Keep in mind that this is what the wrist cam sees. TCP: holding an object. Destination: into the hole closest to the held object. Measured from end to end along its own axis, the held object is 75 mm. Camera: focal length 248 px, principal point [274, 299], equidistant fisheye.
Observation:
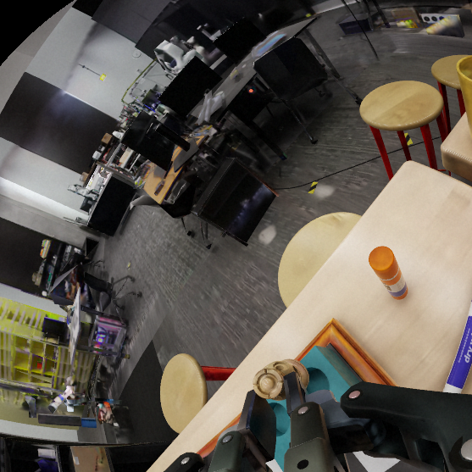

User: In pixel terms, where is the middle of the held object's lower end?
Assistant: [289, 378]
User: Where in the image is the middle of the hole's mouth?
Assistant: [311, 386]
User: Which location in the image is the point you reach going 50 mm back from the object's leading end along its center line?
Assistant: [277, 380]
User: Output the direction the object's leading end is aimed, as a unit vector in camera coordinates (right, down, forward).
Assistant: [0.21, 0.28, 0.94]
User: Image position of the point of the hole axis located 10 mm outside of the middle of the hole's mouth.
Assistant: [305, 386]
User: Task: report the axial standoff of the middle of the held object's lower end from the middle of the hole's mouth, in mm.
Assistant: 22 mm
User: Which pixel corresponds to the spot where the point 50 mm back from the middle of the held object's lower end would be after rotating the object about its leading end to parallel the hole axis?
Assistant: [246, 376]
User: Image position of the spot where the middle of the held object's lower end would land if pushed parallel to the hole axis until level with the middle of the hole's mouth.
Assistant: [303, 378]
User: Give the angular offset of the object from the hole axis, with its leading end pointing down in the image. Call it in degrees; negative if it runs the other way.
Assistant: -2
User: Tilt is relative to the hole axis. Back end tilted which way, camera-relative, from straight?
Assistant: Toward the camera.
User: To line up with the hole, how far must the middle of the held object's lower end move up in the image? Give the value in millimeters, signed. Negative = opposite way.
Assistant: -7
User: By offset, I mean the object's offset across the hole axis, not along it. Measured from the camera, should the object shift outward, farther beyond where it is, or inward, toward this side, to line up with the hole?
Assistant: Inward
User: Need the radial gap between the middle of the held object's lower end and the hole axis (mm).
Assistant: 10 mm
